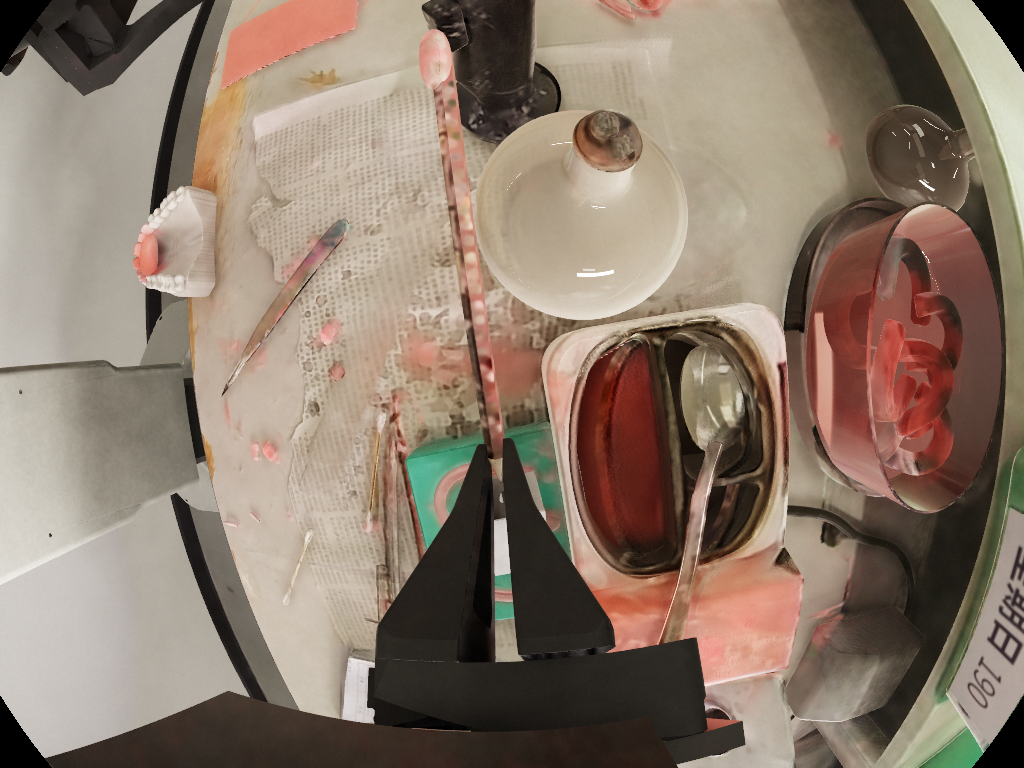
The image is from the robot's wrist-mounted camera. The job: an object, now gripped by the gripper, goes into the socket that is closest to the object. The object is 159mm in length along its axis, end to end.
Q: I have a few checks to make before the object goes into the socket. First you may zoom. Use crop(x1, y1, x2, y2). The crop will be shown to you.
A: crop(440, 410, 550, 520)
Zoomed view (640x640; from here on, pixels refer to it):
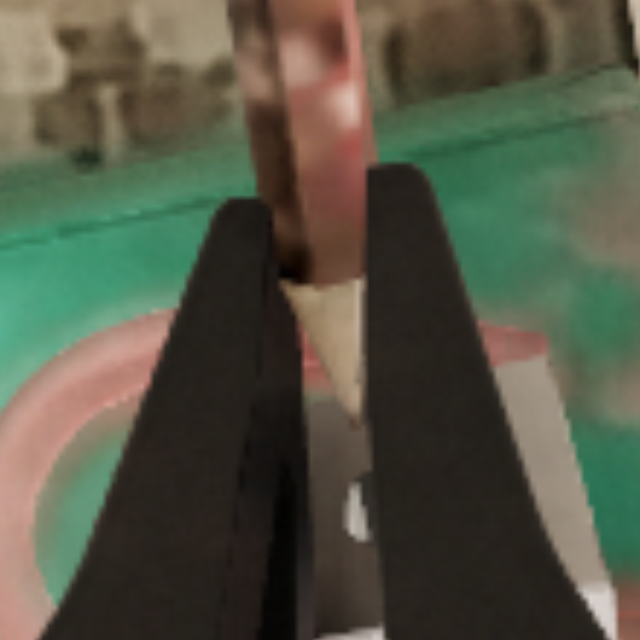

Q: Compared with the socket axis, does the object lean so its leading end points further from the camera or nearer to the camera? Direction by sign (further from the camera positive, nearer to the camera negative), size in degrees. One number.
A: -16

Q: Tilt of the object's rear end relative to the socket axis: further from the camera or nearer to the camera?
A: Further
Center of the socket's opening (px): [411, 504]
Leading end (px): [358, 425]
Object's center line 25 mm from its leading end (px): [299, 57]
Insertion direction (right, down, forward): [0.12, 0.82, 0.55]
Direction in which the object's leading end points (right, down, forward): [0.13, 0.95, 0.30]
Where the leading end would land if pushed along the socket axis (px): [376, 511]
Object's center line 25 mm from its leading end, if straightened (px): [294, 122]
